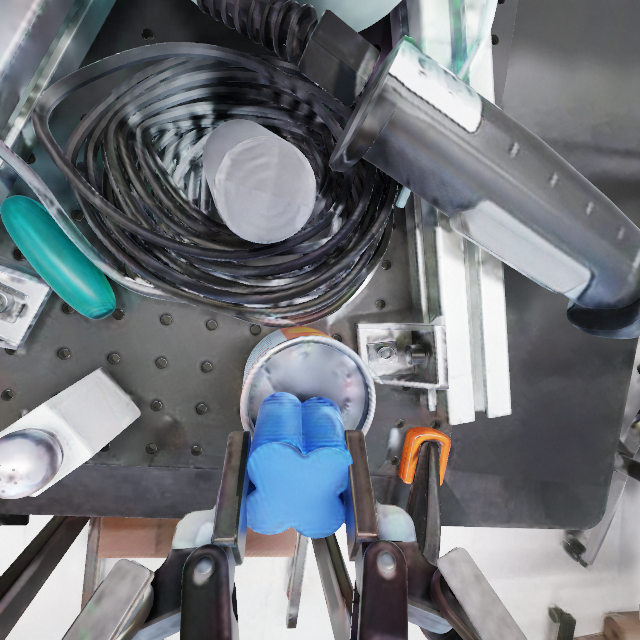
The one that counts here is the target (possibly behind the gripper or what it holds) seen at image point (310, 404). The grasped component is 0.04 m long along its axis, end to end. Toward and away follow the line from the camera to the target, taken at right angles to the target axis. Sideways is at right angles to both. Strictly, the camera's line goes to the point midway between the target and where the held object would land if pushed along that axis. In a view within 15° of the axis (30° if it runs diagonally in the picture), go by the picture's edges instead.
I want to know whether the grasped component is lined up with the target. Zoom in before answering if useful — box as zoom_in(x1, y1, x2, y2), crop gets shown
zoom_in(170, 300, 430, 560)
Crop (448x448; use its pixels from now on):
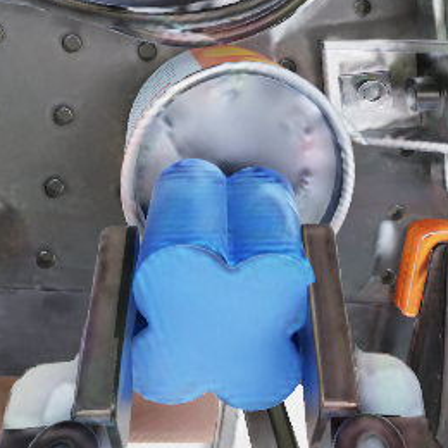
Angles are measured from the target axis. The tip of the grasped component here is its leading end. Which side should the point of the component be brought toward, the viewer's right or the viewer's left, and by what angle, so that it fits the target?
The viewer's left, 9°
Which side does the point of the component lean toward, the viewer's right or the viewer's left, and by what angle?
The viewer's right, 9°
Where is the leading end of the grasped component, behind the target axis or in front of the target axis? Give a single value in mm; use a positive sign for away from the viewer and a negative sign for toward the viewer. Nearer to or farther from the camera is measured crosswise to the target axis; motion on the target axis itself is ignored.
7.3
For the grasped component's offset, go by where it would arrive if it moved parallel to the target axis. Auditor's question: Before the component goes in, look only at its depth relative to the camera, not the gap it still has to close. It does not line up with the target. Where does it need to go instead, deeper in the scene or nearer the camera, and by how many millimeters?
Nearer the camera, 7.3 mm
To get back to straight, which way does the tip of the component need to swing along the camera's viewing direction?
Away from the camera
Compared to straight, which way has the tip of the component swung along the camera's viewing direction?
Toward the camera
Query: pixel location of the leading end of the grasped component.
[219, 226]
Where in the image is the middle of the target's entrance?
[241, 179]
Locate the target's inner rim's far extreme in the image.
[278, 270]
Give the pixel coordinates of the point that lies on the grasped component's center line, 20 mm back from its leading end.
[219, 271]
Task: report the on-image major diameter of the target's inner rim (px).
213
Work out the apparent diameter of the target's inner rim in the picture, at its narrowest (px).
199
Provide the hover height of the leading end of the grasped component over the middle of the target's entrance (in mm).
5.9
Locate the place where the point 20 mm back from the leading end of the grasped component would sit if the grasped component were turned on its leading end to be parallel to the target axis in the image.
[230, 260]
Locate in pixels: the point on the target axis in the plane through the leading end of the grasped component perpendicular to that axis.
[245, 186]
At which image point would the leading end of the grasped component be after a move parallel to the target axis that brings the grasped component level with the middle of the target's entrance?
[216, 218]
